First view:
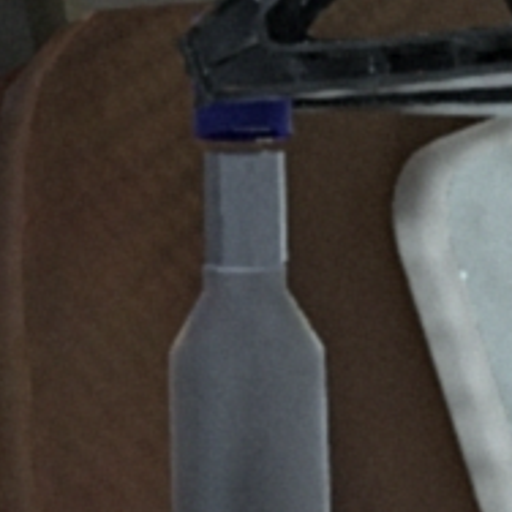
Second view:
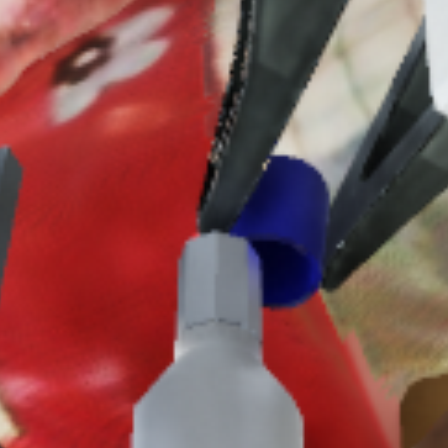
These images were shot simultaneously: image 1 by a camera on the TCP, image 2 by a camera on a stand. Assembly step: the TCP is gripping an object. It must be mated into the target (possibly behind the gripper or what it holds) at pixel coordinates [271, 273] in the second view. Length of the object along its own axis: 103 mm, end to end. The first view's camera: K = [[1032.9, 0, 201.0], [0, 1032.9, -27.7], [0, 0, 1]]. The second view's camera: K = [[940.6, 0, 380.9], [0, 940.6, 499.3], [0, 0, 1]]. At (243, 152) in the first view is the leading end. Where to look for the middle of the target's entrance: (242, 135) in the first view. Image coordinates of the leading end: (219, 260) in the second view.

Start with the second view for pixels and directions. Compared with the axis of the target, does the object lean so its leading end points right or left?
left
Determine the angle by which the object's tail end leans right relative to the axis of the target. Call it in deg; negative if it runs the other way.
8.6
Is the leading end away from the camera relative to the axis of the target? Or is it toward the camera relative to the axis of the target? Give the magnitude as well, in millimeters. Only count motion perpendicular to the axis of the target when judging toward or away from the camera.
4.1 mm toward
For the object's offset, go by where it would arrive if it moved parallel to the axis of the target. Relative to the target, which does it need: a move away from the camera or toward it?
away
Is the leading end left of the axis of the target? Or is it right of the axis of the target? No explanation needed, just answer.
left
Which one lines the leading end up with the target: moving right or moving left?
right
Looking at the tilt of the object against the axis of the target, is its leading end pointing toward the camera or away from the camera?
toward
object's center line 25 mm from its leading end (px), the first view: (247, 302)
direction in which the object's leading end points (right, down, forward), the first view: [-0.02, -0.99, 0.12]
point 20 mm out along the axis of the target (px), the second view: (258, 355)
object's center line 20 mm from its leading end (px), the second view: (220, 354)
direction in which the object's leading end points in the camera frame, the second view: [-0.08, -0.88, 0.47]
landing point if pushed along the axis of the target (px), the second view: (222, 244)
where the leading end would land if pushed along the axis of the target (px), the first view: (243, 128)
